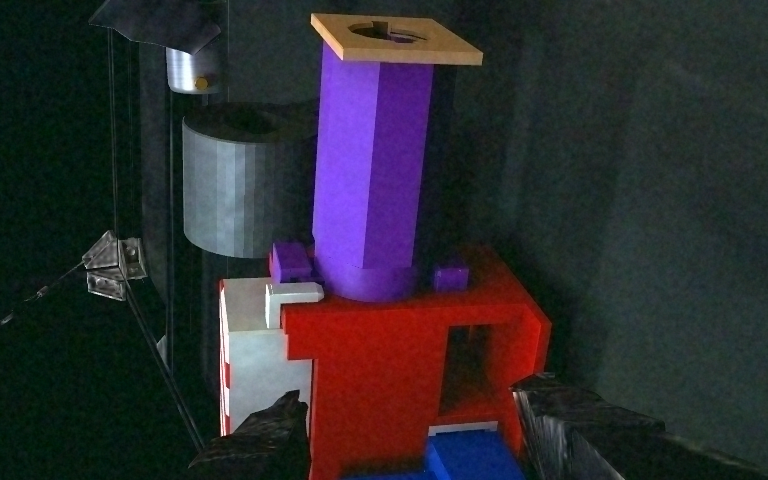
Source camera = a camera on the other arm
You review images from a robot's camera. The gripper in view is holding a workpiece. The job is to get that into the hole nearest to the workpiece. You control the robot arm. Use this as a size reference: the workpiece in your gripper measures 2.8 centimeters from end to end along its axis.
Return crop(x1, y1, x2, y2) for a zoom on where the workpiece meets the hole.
crop(50, 0, 350, 300)
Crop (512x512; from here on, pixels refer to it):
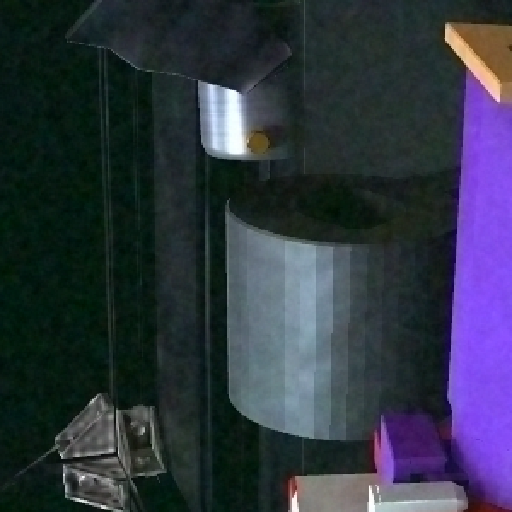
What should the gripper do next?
Tilt the workpiece's tail end 3 degrees right and 4 degrees towards the camera, pivoting on its leading end. Shift the workpiece 18 mm right and 3 mm towards the camera. Then slide it straight in.
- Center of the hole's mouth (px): (349, 206)
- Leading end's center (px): (254, 151)
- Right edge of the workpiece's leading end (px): (305, 151)
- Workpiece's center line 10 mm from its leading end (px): (252, 99)
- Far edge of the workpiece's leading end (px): (256, 142)
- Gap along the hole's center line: 9 mm
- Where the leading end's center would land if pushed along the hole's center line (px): (254, 197)
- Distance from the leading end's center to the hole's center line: 18 mm
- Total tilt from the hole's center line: 5 degrees
